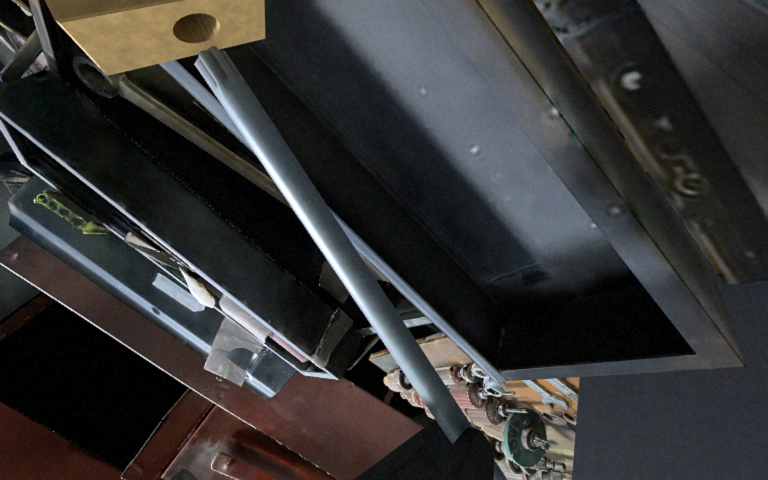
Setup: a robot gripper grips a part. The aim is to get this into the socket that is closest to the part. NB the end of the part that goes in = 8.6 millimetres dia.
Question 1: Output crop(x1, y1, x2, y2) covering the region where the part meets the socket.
crop(100, 0, 290, 190)
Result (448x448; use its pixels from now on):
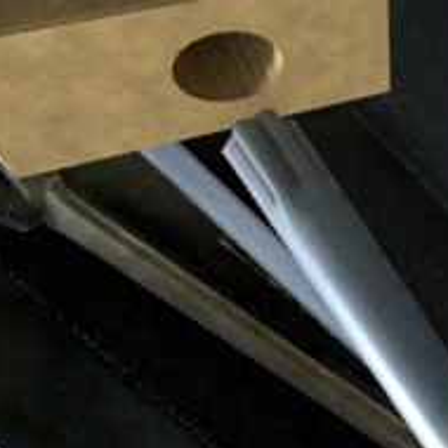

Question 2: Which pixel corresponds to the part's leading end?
x=256, y=130

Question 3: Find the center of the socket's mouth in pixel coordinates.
x=228, y=68

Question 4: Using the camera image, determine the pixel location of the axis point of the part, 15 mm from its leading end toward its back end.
x=337, y=251

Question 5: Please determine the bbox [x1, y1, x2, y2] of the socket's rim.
[171, 31, 282, 102]

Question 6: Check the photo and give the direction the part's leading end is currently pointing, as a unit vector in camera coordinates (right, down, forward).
[-0.53, -0.83, -0.16]

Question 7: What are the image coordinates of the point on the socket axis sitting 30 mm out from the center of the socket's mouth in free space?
x=348, y=321

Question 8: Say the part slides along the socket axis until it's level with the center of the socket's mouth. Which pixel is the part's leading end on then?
x=222, y=58

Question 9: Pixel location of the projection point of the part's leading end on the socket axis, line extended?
x=262, y=139

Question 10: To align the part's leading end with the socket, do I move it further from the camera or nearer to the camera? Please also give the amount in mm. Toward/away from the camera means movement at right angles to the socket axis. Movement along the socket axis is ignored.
2 mm further

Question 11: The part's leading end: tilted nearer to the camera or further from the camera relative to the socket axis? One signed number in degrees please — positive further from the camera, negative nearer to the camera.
-1

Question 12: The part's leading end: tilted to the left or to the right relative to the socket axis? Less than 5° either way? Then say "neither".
Left
